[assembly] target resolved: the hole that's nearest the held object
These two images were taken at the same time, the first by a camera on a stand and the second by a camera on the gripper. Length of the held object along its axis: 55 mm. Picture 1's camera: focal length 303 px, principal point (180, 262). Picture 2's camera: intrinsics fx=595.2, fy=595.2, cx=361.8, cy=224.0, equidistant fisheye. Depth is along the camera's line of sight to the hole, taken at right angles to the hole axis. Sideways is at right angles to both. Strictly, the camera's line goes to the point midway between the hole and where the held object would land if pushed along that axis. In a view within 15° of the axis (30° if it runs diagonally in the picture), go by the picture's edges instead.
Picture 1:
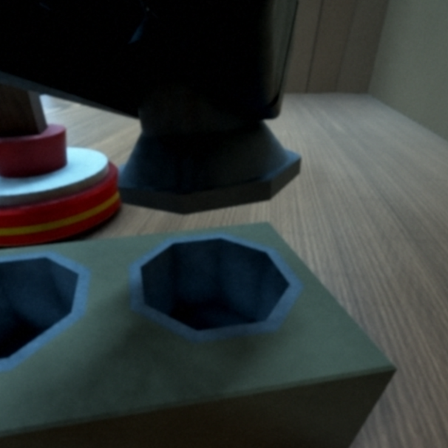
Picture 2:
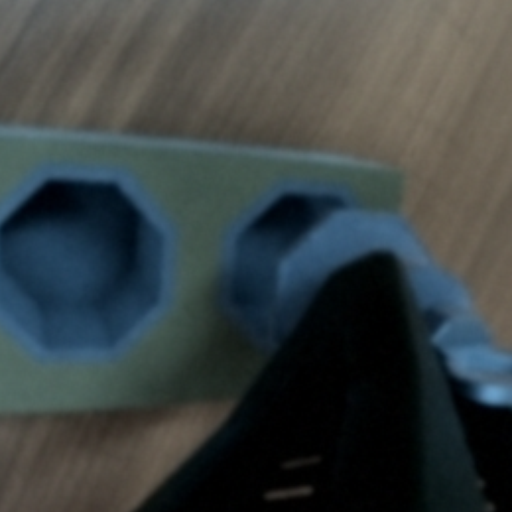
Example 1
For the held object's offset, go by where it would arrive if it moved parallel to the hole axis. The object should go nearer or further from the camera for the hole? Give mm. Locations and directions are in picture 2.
Further, 2.3 mm.
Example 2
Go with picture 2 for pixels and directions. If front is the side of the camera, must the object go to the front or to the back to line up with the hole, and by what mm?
To the back, 2.3 mm.
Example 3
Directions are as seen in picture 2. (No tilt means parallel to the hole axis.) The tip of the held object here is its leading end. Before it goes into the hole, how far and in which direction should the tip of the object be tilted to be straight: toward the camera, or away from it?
5° toward the camera
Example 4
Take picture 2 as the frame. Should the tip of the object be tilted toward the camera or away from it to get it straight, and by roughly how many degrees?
Toward the camera, 5°
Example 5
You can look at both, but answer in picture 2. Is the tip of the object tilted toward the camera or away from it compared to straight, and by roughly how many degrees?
Away from the camera, 5°
